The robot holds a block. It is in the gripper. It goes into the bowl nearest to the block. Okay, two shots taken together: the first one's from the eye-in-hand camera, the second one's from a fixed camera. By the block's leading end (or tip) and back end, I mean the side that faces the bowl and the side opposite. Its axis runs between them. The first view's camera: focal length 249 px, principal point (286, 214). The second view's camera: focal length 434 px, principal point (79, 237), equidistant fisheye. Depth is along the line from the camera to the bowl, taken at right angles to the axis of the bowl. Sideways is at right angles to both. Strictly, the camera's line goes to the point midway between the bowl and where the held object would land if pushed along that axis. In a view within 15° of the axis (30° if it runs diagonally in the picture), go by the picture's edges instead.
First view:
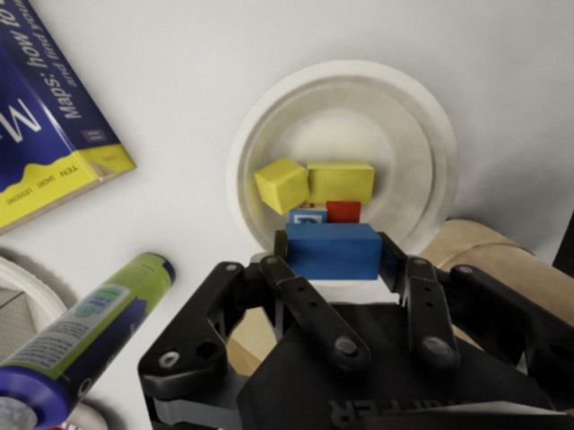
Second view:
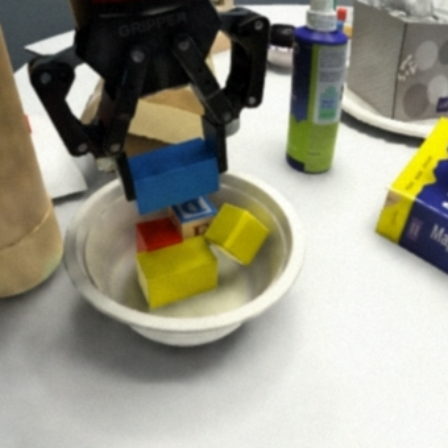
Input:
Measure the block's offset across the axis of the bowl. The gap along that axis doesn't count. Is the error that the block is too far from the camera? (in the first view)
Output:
Yes

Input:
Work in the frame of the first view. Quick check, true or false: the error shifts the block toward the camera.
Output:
False

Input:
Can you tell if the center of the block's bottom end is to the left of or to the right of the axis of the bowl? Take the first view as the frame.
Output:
Left

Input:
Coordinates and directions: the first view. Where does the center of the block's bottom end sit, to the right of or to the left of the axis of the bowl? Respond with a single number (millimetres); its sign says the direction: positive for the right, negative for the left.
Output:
-19

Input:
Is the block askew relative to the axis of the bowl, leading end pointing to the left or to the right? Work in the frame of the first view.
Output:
Left
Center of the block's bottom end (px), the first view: (325, 241)
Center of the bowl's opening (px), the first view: (338, 191)
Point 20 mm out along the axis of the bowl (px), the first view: (343, 199)
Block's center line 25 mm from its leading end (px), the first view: (331, 257)
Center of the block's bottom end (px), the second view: (173, 191)
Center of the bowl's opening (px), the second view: (183, 229)
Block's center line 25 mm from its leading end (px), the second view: (169, 162)
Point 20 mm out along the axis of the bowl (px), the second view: (182, 204)
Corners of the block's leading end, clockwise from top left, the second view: (128, 192), (203, 169), (219, 191), (139, 216)
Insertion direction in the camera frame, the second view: [0.19, 0.74, 0.65]
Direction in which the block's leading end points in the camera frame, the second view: [0.23, 0.70, 0.68]
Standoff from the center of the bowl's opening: 3 mm
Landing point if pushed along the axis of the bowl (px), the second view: (173, 195)
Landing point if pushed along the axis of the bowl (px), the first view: (325, 239)
